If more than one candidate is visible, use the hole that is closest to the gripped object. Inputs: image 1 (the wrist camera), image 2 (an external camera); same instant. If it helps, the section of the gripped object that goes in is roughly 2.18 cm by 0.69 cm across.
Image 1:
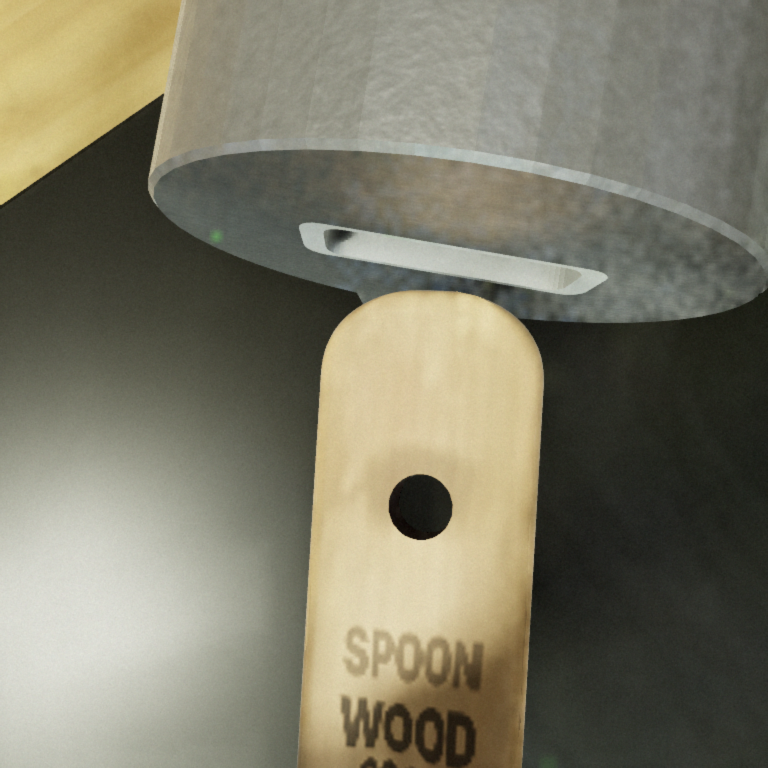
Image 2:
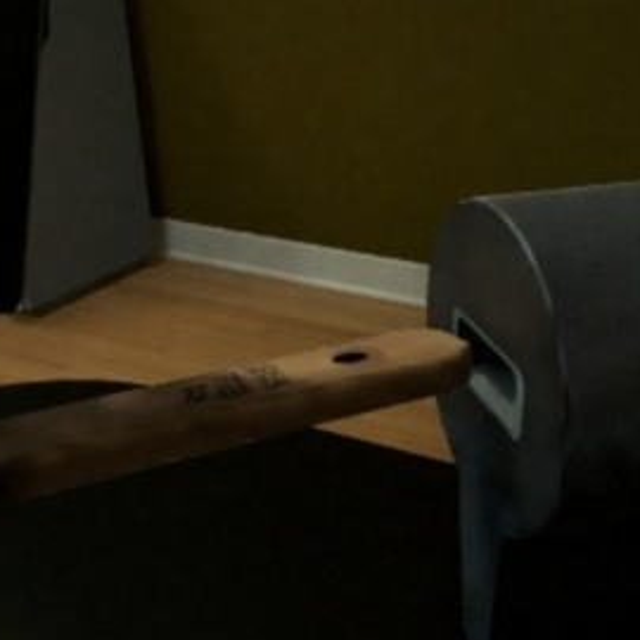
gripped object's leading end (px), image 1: (436, 293)
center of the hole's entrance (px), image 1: (449, 261)
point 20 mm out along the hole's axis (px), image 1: (418, 449)
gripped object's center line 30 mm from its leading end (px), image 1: (418, 596)
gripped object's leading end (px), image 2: (460, 351)
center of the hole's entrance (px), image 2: (484, 369)
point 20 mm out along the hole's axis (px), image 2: (379, 387)
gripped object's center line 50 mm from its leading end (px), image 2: (180, 412)
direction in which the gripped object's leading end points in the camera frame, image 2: [0.90, -0.18, 0.39]
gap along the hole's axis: 4.3 mm
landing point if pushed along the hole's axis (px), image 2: (483, 348)
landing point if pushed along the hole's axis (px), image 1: (443, 251)
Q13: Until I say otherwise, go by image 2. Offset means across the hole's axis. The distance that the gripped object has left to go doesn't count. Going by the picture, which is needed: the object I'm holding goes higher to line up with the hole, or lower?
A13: lower
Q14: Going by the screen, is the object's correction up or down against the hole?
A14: The correction is down on the screen.
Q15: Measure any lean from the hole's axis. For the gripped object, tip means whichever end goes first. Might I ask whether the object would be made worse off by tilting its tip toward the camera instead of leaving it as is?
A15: No
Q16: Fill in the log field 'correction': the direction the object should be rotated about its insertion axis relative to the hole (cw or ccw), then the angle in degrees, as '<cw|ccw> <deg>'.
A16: cw 11.7
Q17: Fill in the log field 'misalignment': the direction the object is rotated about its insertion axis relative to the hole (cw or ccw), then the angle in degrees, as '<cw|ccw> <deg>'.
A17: ccw 11.7
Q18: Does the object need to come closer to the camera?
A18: No.
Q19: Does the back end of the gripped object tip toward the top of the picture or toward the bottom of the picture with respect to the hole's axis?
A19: down
